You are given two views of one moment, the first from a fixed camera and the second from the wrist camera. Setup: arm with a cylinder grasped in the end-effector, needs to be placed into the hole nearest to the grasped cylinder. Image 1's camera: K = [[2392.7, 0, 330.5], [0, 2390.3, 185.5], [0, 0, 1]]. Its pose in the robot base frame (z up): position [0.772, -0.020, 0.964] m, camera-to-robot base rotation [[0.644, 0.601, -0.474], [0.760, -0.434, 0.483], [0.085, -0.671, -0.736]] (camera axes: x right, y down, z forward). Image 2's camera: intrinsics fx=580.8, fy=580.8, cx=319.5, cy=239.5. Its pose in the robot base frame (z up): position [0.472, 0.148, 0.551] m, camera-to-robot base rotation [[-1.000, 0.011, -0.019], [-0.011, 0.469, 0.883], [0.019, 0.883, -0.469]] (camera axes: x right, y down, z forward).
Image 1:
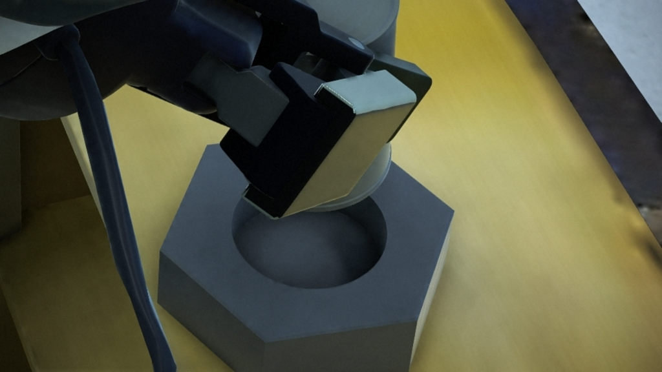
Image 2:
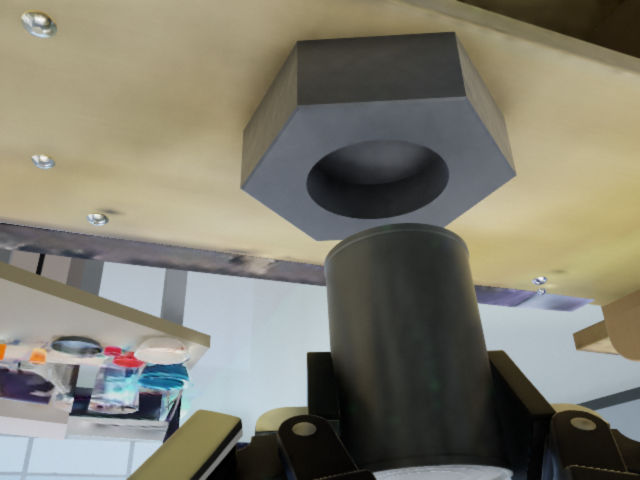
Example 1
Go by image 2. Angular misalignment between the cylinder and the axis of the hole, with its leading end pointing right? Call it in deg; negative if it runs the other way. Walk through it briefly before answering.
Leading end at (395, 262)
50 mm back along its center line: (417, 433)
If it were straight, that would be at (410, 436)
The difference has a component of 6.7 px right
At about 3.94 px/mm, that's 6.7 / 3.94 = 1.7 mm
Its tail end leans asin(1.7 / 50) = 2° that way, so its leading end points left
=> -2
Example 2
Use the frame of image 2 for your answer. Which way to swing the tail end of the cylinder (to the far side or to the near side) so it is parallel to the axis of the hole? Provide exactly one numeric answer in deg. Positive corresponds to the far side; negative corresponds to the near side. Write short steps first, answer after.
Leading end at (395, 262)
50 mm back along its center line: (417, 433)
If it were straight, that would be at (410, 436)
The difference has a component of 2.0 px to the near side
At about 0.66 px/mm, that's 2.0 / 0.66 = 3.0 mm
Its tail end leans asin(3.0 / 50) = 3° that way, so its leading end points to the far side
=> +3
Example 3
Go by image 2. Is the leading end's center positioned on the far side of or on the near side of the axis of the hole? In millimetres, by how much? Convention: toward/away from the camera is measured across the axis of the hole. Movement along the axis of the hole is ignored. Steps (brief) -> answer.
Image 2: leading end at (395, 262), hole at (377, 183)
Image 1: leading end at (314, 154), hole at (309, 228)
Let g be the gap along the axis, d the offset away from image 2's camera, and s the offset to the right in image 2
s ≈ 3.6 mm
In image 2 it looks 23.8 mm out along the axis: 0.84 g + 0.55 d - 0.01 s = 23.8
In image 1 it looks -1.0 mm across the axis (right is positive): 0.59 d - 0.81 s = -1.0
Solving: g = 26.2 mm, d = 3.2 mm
=> 3.2 mm to the far side
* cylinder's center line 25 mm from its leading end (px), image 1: (316, 93)
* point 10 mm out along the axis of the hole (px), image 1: (312, 205)
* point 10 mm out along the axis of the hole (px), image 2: (379, 210)
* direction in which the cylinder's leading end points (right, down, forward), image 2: [-0.04, -0.85, 0.52]
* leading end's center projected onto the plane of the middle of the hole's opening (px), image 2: (388, 187)
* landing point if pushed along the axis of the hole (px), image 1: (307, 216)
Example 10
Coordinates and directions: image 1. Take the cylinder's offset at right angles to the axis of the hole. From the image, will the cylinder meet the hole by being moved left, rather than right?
No
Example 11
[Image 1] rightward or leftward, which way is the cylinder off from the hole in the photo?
leftward
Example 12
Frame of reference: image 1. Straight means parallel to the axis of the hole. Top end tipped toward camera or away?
toward
